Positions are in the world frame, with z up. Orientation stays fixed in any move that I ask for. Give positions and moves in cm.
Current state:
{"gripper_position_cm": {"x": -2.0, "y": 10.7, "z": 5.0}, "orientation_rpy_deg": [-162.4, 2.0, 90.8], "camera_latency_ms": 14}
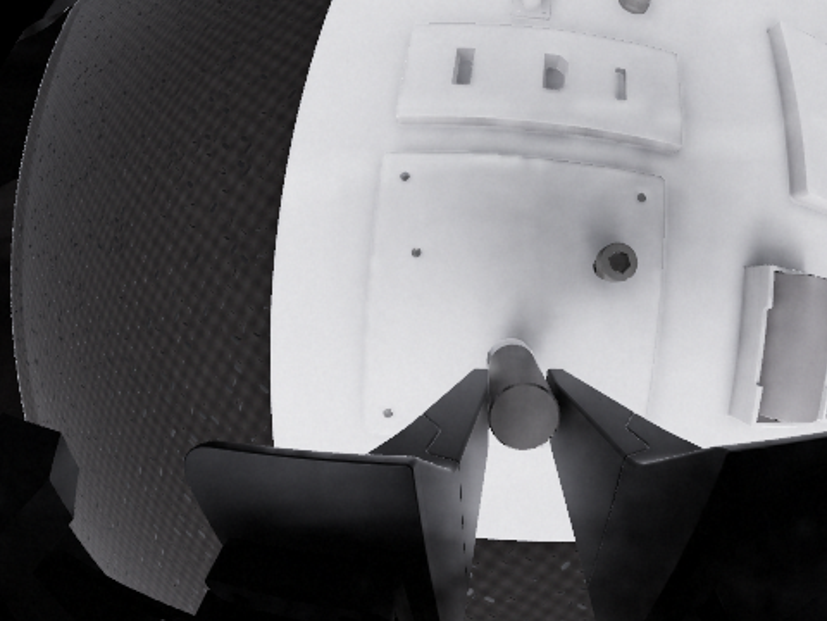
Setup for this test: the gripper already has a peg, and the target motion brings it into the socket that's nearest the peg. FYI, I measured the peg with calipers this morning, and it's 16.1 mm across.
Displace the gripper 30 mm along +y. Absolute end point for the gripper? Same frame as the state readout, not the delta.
{"x": -2.0, "y": 13.7, "z": 5.0}
